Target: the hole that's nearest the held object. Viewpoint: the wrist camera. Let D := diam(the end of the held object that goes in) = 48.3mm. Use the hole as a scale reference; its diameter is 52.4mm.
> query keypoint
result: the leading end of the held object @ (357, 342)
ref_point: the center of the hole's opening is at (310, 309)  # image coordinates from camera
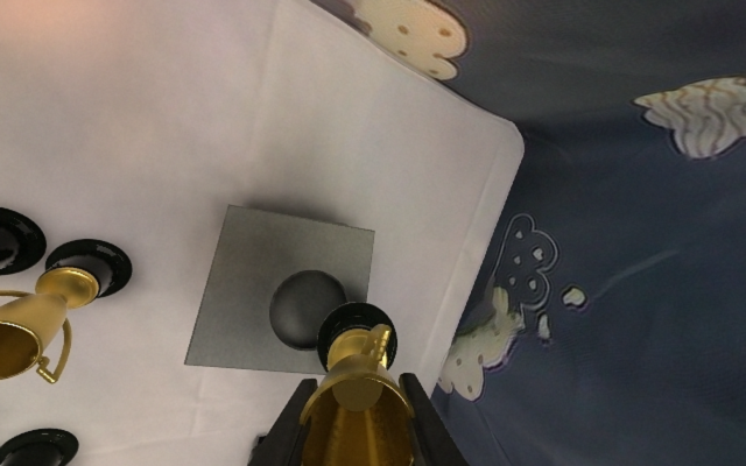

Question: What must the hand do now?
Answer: Swing the held object's back end 10 deg right and 6 deg toward the top of the picture, pivoting on its leading end. Shift the held object 28.0 mm left and 19.2 mm toward the top of the picture. Then guide it straight in.
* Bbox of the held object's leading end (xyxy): [316, 301, 397, 385]
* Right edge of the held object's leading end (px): (397, 343)
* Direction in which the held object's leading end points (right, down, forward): [-0.06, 0.14, 0.99]
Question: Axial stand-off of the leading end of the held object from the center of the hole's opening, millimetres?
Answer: Can't tell exactly when looking along the axis: about 14 to 34 mm. A look from the side would help.
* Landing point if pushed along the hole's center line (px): (351, 338)
